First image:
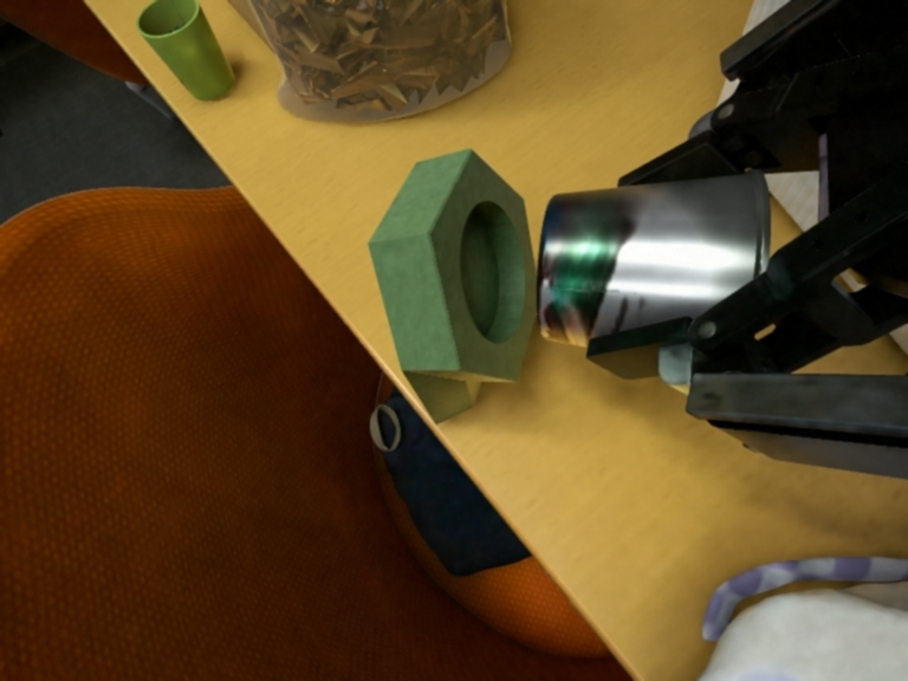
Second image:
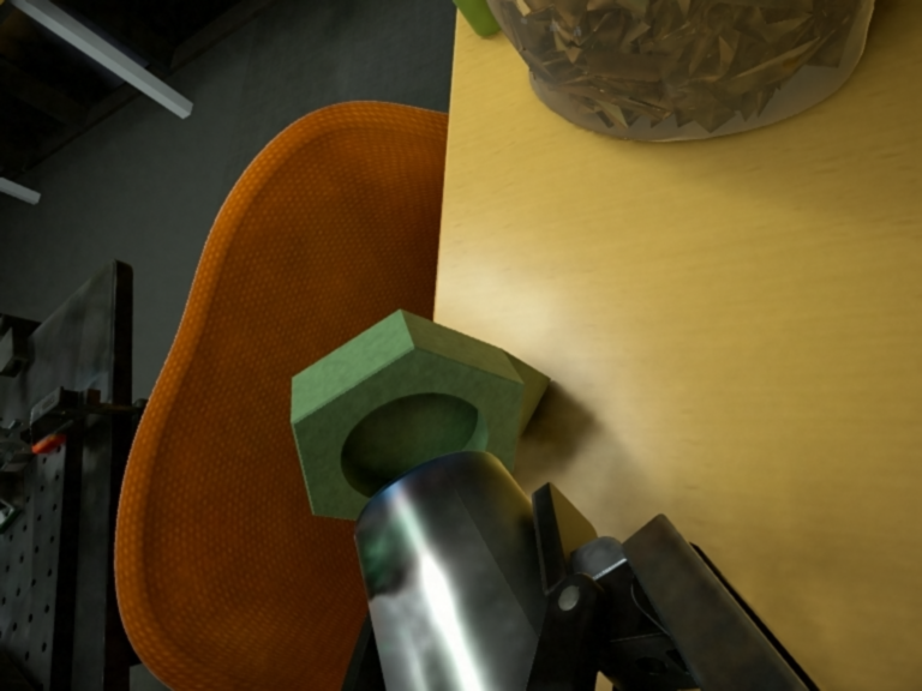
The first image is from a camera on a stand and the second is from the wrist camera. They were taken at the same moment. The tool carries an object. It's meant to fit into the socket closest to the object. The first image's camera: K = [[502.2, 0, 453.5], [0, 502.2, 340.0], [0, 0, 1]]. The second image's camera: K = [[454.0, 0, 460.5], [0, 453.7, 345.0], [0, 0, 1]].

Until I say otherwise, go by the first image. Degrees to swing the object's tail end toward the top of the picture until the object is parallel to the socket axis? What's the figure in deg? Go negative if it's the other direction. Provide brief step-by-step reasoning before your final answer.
Leading end at (547, 268)
50 mm back along its center line: (693, 274)
If it were straight, that would be at (694, 251)
The difference has a component of 22.8 px toward the bottom of the picture
At about 3.03 px/mm, that's 22.8 / 3.03 = 7.5 mm
Its tail end leans asin(7.5 / 50) = 9° that way, so its leading end points toward the top of the picture
=> 9
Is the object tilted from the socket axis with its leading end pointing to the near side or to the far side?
Near side
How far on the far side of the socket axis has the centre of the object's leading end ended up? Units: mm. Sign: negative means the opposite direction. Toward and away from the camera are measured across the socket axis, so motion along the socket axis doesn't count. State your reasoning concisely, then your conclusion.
The first image: leading end at (547, 268), socket at (496, 273)
The second image: leading end at (429, 497), socket at (417, 451)
Let g be the gap along the axis, d the offset away from the first image's camera, and s the offset downward in the first image
s ≈ 0.3 mm
In the first image it looks 19.0 mm out along the axis: 0.9 g + 0.44 d = 19.0
In the second image it looks -0.3 mm across the axis (right is positive): 0.93 d - 0.37 s = -0.3
Solving: g = 21.2 mm, d = -0.2 mm
=> -0.2
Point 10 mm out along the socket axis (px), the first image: (519, 270)
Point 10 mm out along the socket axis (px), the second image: (423, 472)
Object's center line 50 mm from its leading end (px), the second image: (502, 656)
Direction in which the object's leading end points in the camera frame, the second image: [-0.44, -0.65, 0.62]
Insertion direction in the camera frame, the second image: [-0.28, -0.53, 0.80]
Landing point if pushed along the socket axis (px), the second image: (416, 452)
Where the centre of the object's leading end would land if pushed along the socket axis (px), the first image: (496, 273)
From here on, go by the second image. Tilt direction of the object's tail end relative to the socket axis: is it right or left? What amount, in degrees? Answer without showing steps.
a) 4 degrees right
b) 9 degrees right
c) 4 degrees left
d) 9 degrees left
b
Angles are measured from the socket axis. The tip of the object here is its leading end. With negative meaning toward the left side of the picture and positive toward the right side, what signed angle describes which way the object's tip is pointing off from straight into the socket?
-9°
